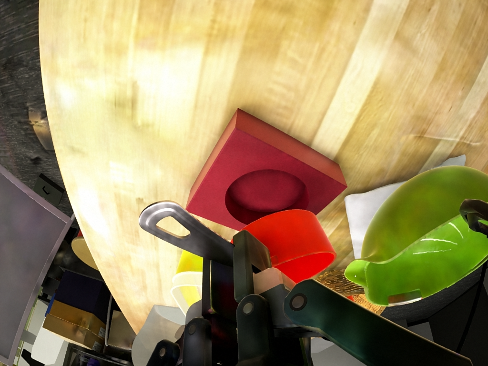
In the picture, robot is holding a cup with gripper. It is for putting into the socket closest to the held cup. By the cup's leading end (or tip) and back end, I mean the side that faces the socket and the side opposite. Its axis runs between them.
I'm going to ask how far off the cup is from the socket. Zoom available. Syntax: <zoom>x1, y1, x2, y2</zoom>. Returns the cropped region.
<zoom>210, 130, 370, 290</zoom>
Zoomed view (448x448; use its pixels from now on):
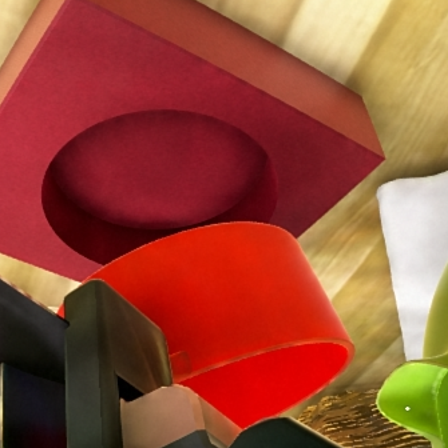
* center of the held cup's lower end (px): [177, 295]
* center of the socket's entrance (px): [160, 201]
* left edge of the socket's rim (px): [42, 207]
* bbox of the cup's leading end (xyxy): [51, 218, 297, 353]
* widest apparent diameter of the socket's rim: 238 px
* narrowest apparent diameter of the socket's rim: 163 px
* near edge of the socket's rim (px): [154, 109]
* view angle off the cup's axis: 66 degrees
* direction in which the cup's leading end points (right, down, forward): [-0.26, -0.75, 0.61]
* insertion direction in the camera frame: [0.04, -0.67, 0.74]
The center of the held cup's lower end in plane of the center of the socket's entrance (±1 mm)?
no
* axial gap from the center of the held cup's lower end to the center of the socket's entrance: 36.3 mm
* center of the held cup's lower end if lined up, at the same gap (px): [163, 298]
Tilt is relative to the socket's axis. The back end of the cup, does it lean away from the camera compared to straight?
Yes
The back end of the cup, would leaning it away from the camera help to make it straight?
No
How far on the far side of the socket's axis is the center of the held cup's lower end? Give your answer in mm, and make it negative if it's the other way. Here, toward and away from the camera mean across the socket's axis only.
-1.2
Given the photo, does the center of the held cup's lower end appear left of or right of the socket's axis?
right
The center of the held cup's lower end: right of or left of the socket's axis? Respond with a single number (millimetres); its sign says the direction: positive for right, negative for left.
3.9
